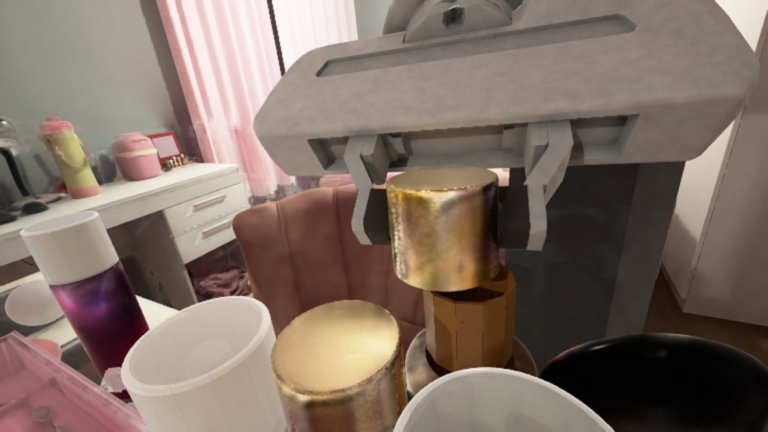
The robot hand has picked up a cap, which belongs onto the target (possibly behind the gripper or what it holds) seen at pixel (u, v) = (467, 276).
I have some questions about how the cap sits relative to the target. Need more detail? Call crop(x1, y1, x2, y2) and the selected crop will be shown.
crop(310, 80, 570, 340)
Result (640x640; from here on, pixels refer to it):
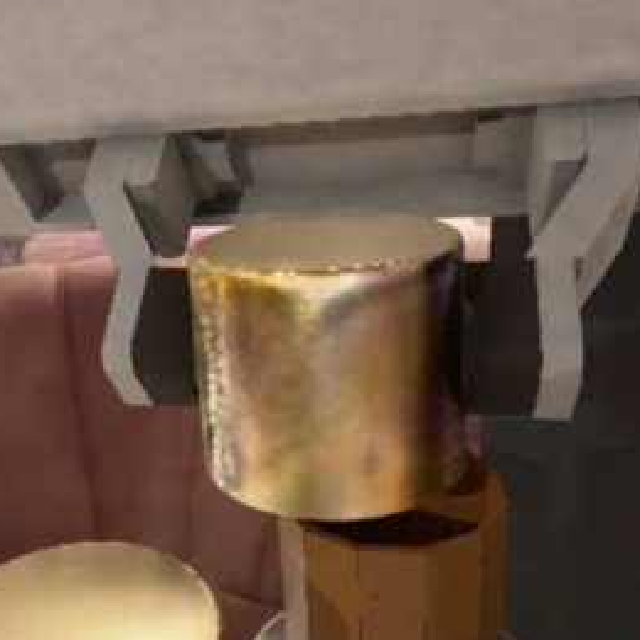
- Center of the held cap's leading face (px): (331, 452)
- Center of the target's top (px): (388, 484)
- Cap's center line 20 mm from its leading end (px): (326, 333)
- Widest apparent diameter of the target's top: 231 px
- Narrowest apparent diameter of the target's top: 122 px
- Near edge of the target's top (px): (393, 554)
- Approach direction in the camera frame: [0.09, 0.93, 0.37]
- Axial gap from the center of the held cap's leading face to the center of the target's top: 4 mm
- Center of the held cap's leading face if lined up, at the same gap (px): (388, 463)
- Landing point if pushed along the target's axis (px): (332, 472)
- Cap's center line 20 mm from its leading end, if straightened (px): (328, 335)
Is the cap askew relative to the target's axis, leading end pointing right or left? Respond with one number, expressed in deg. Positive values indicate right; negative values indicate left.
1
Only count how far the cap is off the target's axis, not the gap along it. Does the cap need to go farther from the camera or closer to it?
Closer to the camera, by 3 mm.
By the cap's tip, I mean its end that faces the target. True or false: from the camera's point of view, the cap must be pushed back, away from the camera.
False
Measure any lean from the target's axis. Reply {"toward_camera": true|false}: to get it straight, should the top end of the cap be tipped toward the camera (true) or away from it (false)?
{"toward_camera": true}
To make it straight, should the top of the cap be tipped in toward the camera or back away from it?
It should be tipped 3 degrees in toward the camera.
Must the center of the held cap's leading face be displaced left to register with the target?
No
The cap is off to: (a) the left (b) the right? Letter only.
a
